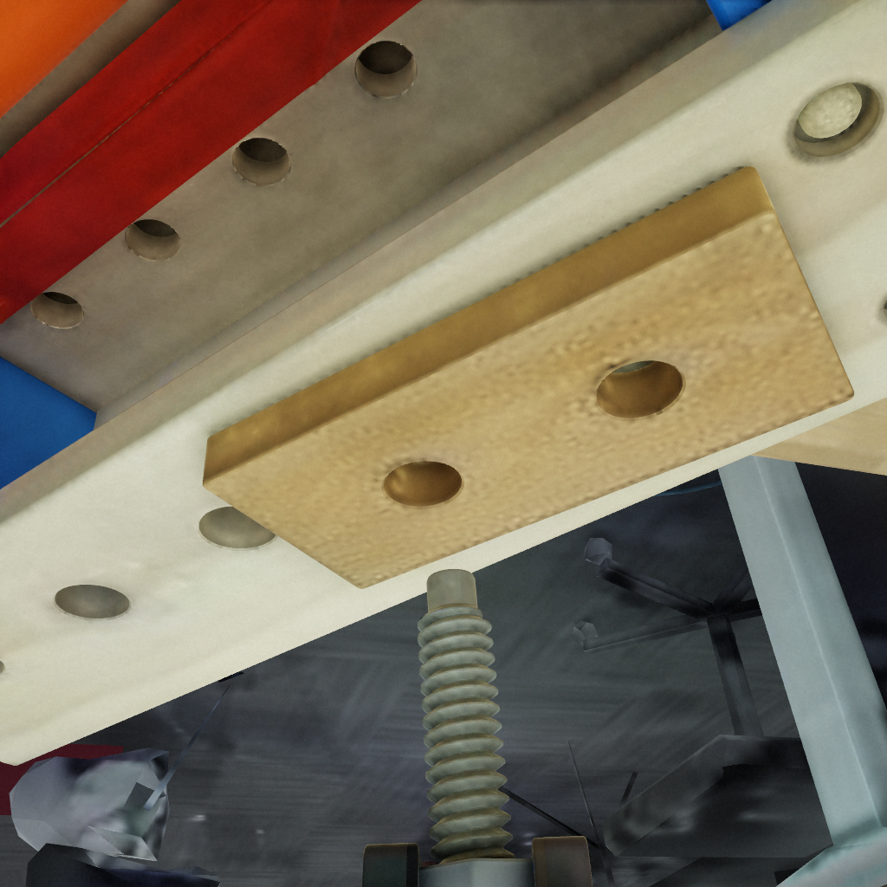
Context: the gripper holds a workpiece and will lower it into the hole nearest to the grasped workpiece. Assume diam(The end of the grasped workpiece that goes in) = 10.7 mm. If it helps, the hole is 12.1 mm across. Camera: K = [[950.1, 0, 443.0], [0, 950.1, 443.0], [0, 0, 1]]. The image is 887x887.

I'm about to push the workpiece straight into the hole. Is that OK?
No. Tilt the workpiece's back end 6 degrees to the near side, pivoting on its leading end. Shift the workpiece 3.1 mm left and 5.9 mm to the near side. Then guide it straight in.
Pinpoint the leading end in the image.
[450, 577]
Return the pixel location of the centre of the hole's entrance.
[423, 486]
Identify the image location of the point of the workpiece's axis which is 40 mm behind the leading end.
[472, 861]
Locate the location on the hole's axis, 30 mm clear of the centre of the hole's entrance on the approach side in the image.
[435, 665]
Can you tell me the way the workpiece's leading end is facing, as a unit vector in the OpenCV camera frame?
[-0.07, -0.85, 0.53]
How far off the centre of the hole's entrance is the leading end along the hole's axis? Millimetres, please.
13.2 mm
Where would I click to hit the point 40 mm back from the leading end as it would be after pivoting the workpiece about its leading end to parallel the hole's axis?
[474, 854]
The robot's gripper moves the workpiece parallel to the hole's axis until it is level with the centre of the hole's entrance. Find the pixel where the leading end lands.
[444, 505]
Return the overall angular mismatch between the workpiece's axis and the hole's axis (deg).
6 degrees
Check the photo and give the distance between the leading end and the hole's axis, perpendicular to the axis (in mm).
6.7 mm
